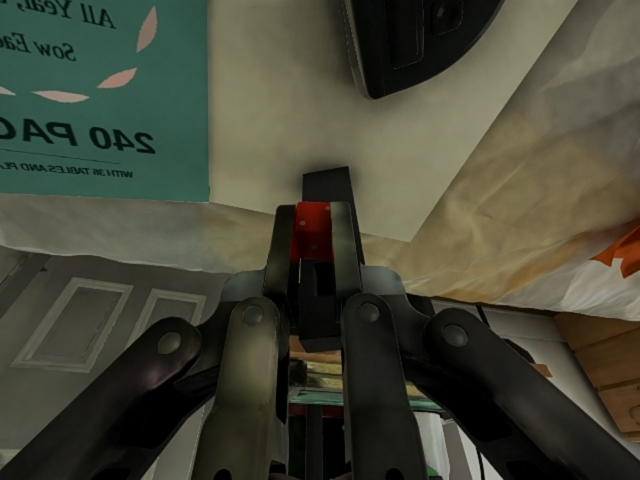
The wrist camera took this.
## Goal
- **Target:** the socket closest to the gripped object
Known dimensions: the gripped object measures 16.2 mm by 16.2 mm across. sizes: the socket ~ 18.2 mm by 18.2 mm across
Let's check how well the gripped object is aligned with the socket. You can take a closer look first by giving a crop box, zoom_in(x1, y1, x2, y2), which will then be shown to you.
zoom_in(270, 210, 420, 360)
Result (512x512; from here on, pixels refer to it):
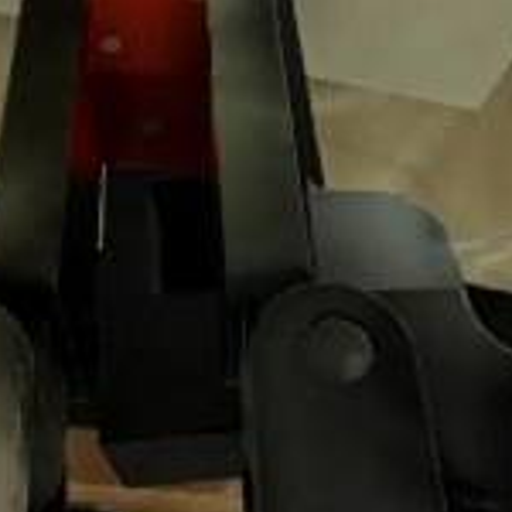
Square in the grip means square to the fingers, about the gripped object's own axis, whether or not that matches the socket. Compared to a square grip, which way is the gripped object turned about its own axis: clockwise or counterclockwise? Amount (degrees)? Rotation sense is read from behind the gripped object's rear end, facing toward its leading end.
clockwise, 7°
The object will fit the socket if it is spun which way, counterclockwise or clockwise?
counterclockwise
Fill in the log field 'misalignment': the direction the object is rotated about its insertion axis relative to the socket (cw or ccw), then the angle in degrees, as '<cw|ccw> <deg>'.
cw 8
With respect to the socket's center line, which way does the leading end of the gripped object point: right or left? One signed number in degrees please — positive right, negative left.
-9
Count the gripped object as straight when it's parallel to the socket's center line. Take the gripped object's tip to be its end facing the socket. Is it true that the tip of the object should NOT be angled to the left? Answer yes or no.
yes
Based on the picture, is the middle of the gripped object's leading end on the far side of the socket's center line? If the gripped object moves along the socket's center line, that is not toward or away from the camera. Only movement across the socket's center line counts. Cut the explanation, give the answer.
yes
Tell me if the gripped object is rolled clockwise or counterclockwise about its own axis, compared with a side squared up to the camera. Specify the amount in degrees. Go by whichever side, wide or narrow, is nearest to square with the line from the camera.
clockwise, 10°
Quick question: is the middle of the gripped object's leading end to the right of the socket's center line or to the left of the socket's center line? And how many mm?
left, 2.4 mm
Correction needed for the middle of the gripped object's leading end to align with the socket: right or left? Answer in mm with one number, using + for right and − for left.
2.4
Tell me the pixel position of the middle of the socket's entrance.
(213, 228)
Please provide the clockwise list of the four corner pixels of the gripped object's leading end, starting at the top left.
(106, 66), (234, 73), (225, 176), (84, 167)
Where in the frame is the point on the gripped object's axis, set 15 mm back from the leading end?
(156, 26)
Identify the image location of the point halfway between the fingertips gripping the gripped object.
(150, 43)
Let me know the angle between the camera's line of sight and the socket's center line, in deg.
34°
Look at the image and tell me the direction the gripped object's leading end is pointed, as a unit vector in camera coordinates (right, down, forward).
[0.04, 0.67, 0.74]
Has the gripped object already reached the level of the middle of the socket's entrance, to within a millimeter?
no
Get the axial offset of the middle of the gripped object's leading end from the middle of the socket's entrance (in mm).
22.1 mm
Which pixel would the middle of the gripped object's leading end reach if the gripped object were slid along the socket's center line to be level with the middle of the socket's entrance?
(194, 222)
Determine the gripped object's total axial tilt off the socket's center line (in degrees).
9°
